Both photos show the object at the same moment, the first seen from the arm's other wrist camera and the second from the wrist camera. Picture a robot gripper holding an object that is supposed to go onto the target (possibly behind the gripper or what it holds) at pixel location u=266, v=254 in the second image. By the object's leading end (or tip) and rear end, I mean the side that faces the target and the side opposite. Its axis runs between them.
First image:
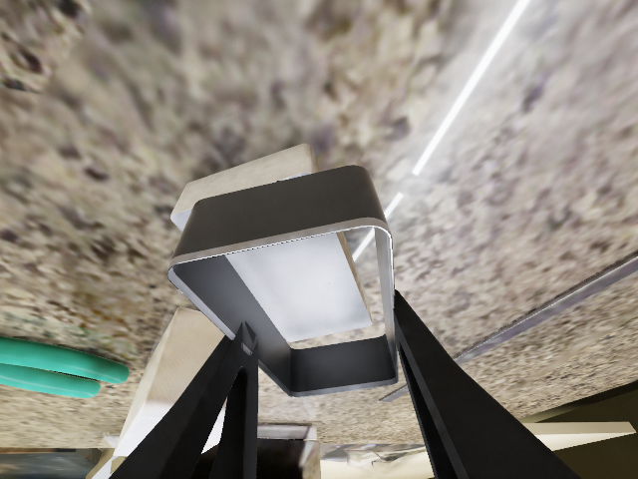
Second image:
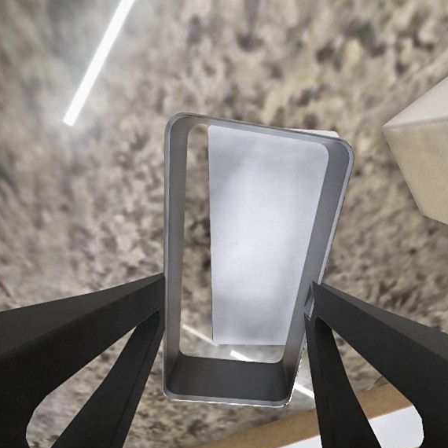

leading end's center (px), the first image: [316, 289]
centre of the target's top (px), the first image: [296, 284]
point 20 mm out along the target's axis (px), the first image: [296, 327]
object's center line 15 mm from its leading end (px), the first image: [318, 323]
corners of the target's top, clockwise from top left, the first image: [164, 215], [313, 167], [374, 325], [287, 343]
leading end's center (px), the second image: [243, 265]
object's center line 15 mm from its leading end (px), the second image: [242, 283]
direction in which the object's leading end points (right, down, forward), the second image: [-0.04, -0.37, 0.93]
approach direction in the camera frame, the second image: [-0.04, -0.37, 0.93]
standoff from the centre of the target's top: 7 mm
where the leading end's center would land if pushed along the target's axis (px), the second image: [244, 259]
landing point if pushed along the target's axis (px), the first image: [315, 275]
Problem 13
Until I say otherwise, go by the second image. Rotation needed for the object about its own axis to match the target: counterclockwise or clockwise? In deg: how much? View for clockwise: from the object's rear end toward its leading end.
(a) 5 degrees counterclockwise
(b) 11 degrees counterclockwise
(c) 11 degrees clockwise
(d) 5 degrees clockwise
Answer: a
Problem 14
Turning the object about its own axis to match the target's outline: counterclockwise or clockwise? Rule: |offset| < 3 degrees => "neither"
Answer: counterclockwise
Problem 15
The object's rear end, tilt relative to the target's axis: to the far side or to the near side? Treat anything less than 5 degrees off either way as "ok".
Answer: ok
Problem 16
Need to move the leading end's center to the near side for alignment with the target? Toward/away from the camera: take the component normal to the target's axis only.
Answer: yes
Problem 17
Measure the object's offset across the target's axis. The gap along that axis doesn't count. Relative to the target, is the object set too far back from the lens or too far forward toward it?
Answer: Too far back from the lens, 2 mm.
